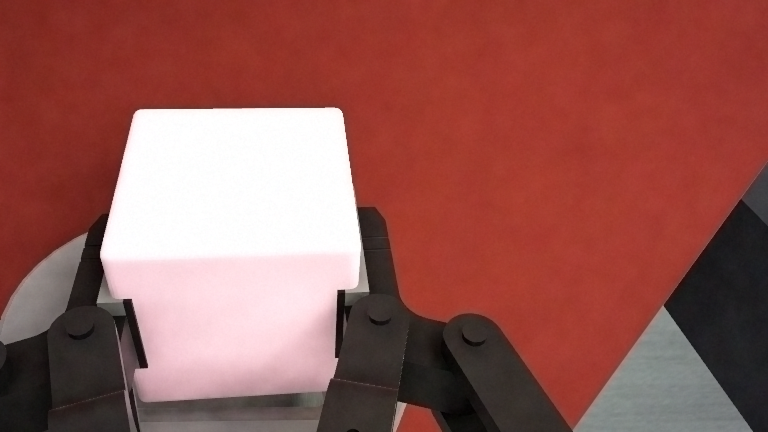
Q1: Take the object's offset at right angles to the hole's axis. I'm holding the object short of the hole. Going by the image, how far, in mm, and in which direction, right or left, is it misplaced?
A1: 7.0 mm, right

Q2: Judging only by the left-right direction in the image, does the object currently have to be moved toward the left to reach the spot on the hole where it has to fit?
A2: Yes

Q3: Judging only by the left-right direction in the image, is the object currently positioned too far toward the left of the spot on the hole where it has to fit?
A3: No

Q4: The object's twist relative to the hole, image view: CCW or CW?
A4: CW

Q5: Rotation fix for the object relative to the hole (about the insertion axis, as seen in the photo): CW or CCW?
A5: CCW

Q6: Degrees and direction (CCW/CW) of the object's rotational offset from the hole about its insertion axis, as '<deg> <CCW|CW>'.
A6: 4 CW

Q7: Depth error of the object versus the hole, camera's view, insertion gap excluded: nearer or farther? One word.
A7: nearer

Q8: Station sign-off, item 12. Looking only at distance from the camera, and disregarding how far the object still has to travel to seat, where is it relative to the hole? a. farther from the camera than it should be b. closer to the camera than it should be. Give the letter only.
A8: b

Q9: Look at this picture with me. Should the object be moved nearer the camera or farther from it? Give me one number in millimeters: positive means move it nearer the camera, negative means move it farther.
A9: -3.3 mm

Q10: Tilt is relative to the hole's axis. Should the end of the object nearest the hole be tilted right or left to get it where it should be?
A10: left

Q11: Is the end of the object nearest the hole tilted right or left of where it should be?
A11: right

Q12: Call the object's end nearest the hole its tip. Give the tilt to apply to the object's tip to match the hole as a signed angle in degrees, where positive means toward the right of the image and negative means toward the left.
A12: -11°

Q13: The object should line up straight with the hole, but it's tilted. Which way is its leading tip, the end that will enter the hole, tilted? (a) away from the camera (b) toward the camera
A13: a

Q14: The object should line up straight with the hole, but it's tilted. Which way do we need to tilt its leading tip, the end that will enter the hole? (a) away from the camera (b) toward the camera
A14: b

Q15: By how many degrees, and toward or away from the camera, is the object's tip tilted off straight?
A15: 6 degrees, away from the camera.
